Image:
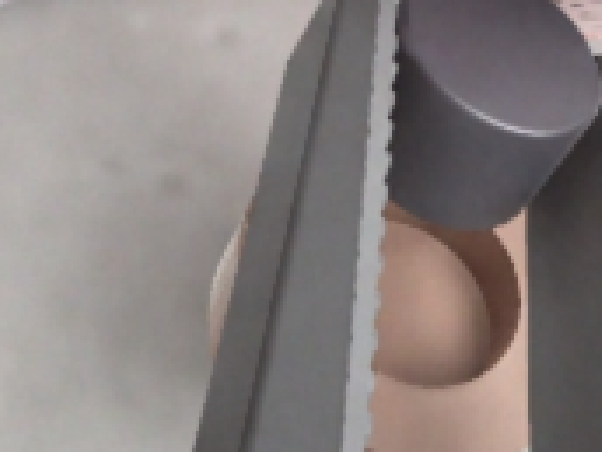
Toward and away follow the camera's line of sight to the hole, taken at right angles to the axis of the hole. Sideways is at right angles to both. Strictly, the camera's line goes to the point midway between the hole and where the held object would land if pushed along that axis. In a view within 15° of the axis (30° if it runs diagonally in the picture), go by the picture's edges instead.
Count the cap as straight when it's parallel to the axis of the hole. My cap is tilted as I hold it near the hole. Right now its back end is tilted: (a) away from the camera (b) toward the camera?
a
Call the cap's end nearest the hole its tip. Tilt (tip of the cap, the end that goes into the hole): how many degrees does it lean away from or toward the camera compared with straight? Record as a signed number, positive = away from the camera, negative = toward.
-8°
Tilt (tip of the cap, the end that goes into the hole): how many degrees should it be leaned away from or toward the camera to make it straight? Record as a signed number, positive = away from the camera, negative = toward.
8°
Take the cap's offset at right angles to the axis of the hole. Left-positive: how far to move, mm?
-8.1 mm
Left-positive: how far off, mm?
8.1 mm
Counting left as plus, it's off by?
8.1 mm
